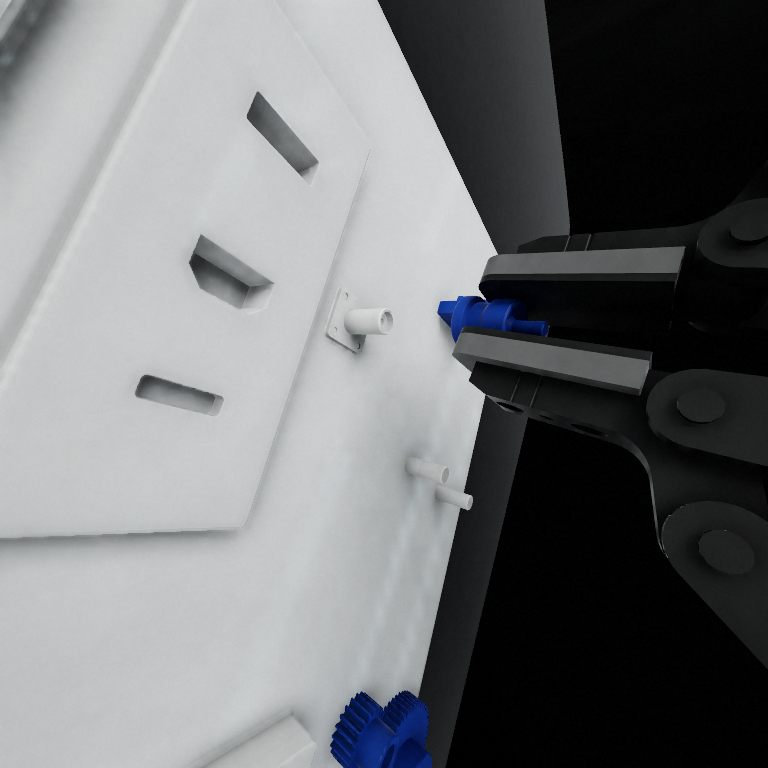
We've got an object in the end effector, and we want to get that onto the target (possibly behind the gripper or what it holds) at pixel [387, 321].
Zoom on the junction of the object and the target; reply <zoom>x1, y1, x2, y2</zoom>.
<zoom>340, 200, 580, 440</zoom>
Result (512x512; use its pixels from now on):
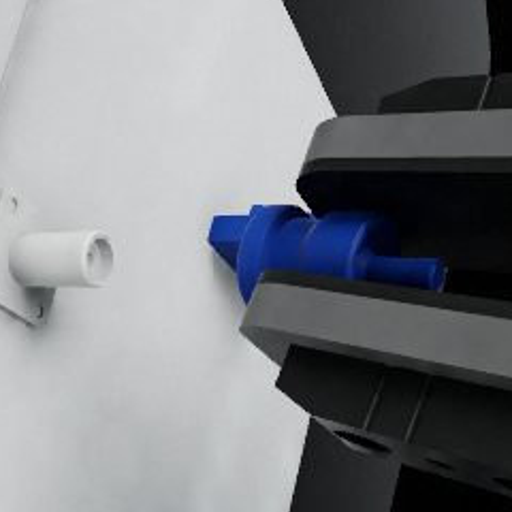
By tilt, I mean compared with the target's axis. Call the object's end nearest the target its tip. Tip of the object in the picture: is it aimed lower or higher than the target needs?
higher
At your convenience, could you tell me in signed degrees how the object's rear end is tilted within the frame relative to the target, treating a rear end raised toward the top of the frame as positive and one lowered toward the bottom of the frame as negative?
-4°
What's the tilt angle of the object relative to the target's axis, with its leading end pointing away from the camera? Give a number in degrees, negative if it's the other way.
9
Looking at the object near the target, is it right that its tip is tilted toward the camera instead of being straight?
No
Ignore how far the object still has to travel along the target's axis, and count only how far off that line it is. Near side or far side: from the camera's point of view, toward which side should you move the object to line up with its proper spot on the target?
Near side
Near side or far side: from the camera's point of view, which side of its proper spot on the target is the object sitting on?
Far side
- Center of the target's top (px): [100, 259]
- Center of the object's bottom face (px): [267, 261]
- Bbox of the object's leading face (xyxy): [234, 203, 297, 315]
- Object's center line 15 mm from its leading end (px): [379, 270]
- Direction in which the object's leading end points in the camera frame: [-0.68, -0.20, 0.70]
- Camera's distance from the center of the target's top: 10.8 cm
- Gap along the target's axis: 25.3 mm
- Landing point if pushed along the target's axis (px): [109, 261]
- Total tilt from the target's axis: 10 degrees
